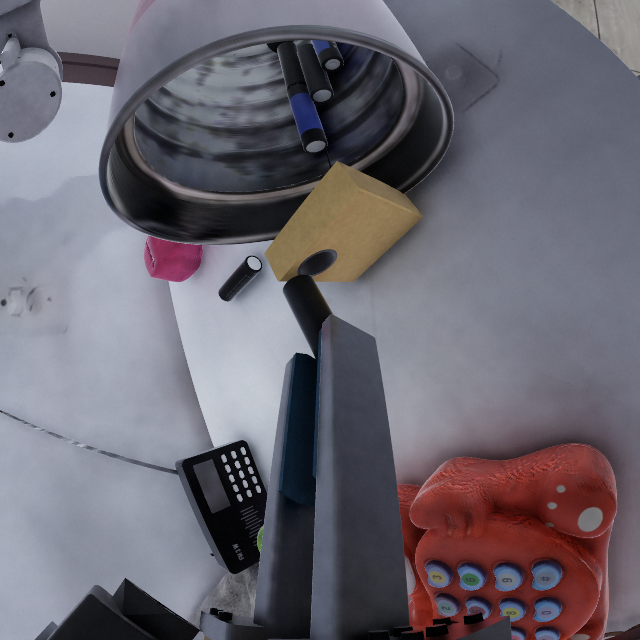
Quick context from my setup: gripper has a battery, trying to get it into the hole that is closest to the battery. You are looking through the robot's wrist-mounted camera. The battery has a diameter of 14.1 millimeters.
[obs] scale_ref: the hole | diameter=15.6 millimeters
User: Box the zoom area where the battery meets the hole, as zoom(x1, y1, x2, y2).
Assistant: zoom(240, 230, 360, 350)
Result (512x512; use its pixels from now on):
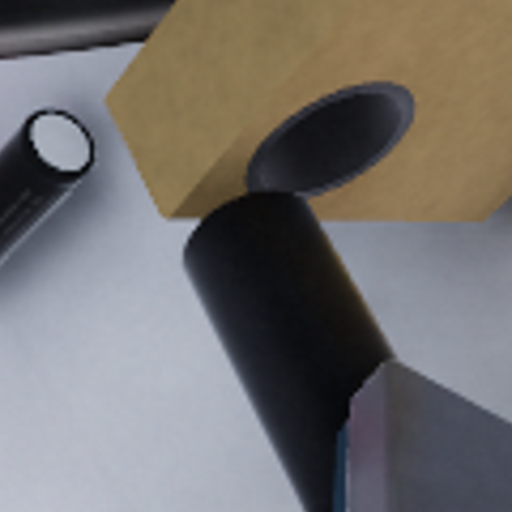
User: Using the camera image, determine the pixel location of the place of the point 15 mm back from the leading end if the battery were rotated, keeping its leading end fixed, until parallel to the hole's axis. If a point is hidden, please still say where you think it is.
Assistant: (306, 351)
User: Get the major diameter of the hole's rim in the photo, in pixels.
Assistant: 158
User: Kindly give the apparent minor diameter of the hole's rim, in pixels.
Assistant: 72
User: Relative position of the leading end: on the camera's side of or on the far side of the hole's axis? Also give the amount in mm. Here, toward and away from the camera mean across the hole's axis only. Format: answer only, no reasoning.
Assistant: 2.4 mm to the far side
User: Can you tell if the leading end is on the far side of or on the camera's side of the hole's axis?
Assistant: Far side
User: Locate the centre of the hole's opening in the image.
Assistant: (331, 144)
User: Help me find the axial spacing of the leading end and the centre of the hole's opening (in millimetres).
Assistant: 1.9
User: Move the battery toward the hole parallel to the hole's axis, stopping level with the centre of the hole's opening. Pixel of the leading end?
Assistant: (232, 212)
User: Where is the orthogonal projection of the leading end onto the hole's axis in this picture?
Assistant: (340, 159)
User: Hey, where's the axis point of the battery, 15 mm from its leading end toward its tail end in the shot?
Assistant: (302, 341)
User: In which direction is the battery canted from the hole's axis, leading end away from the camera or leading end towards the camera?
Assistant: Away
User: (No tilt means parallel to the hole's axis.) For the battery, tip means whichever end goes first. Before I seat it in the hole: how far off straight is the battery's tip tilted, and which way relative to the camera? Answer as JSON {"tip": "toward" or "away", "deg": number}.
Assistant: {"tip": "away", "deg": 9}
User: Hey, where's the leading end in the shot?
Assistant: (240, 227)
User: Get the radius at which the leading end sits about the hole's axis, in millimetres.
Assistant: 12.1
